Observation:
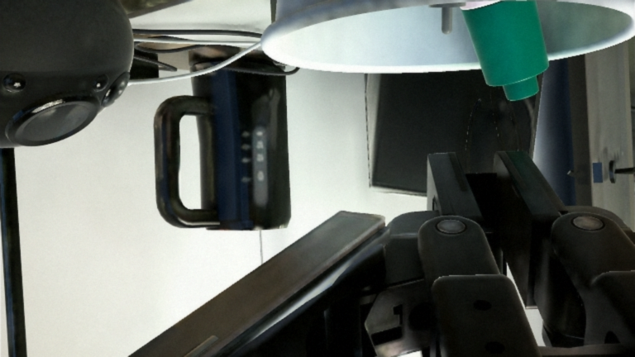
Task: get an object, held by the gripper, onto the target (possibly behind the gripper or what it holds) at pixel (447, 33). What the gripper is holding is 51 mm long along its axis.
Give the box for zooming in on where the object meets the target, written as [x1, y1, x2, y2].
[300, 0, 560, 260]
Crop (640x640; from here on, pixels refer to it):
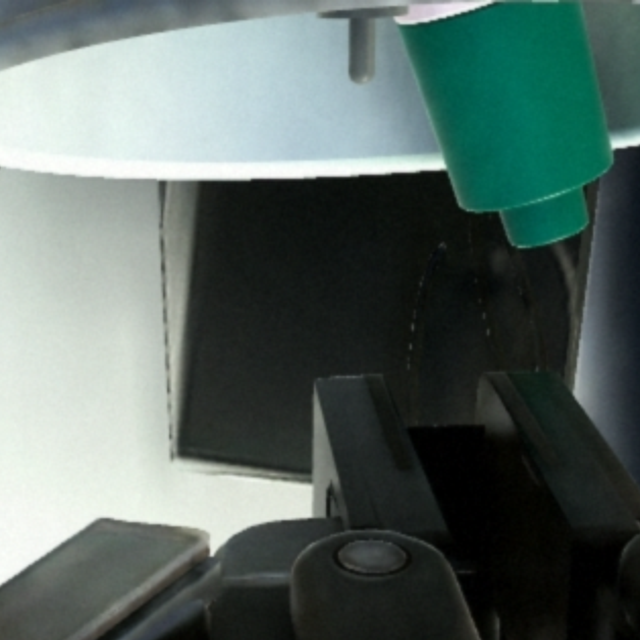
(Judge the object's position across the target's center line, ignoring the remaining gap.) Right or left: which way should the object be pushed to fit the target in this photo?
It should be pushed to the left.
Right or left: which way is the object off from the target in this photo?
It's off to the right.
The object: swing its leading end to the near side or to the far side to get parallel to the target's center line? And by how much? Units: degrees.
Near side, 3°
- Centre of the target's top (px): (362, 83)
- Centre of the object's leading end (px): (428, 428)
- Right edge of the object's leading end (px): (492, 425)
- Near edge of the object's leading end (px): (429, 425)
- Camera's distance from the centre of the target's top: 17.2 cm
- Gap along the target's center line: 34.9 mm
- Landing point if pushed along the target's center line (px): (411, 79)
